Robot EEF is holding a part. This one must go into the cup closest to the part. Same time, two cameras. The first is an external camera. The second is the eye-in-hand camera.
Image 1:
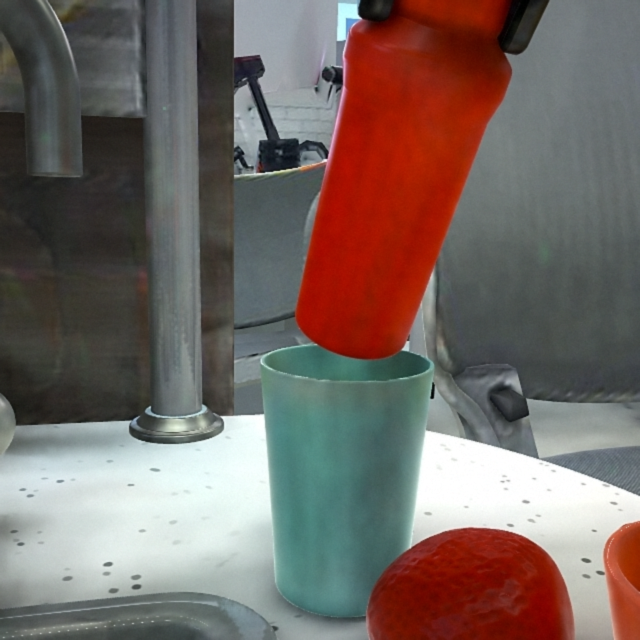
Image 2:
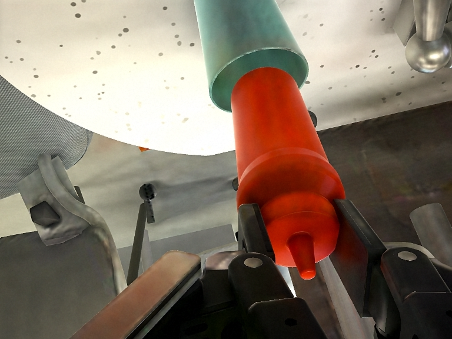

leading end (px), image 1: [349, 329]
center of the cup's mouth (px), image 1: [346, 360]
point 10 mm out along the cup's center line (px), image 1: [347, 325]
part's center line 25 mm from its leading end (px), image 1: [373, 247]
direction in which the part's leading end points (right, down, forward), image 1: [-0.22, 0.84, 0.49]
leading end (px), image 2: [264, 96]
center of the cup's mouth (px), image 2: [259, 83]
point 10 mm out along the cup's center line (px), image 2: [264, 100]
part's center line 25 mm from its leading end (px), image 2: [272, 126]
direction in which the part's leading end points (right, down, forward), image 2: [-0.07, -0.63, 0.78]
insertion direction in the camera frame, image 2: [-0.22, -0.85, 0.47]
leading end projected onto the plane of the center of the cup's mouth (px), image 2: [259, 80]
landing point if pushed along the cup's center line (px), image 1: [348, 362]
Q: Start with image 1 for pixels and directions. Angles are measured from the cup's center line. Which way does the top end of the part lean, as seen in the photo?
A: Right
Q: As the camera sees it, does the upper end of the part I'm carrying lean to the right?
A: Yes
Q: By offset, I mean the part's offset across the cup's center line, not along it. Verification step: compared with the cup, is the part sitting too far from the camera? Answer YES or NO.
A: NO
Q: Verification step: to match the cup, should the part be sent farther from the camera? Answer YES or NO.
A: YES
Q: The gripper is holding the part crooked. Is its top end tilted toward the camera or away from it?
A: toward
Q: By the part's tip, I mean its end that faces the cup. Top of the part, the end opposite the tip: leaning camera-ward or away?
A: Camera-ward
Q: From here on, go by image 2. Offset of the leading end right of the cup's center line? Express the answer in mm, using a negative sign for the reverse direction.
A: 0.4
